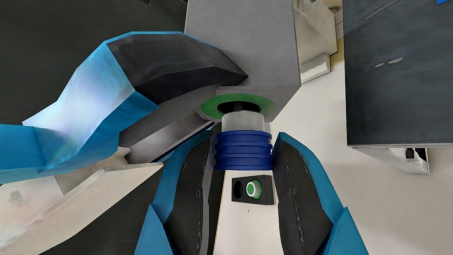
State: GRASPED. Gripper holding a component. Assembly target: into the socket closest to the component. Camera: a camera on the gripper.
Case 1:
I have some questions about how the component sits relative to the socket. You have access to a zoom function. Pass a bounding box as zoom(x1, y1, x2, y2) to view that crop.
zoom(180, 60, 310, 190)
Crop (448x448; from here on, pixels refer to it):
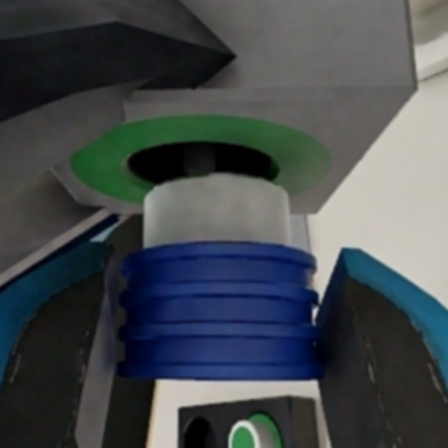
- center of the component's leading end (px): [215, 197]
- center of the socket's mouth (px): [197, 172]
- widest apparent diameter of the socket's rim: 152 px
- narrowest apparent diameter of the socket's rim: 54 px
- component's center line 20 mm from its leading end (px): [216, 285]
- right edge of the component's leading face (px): [287, 196]
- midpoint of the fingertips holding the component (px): [219, 290]
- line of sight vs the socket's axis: 70°
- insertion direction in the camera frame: [0.02, -0.97, 0.23]
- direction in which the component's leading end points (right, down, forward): [0.01, -0.97, 0.25]
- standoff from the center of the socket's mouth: 5.8 mm
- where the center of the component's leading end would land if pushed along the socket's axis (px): [214, 173]
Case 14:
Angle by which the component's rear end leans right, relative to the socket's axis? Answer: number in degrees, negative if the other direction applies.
1
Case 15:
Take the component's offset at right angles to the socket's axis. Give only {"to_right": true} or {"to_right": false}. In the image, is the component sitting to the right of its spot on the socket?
{"to_right": true}
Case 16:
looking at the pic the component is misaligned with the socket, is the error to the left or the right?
to the right
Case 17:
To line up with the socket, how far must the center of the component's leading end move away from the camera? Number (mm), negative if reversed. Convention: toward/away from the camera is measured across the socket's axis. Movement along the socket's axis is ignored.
-0.4
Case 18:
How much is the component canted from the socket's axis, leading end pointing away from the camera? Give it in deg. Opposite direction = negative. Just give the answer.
1
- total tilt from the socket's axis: 1°
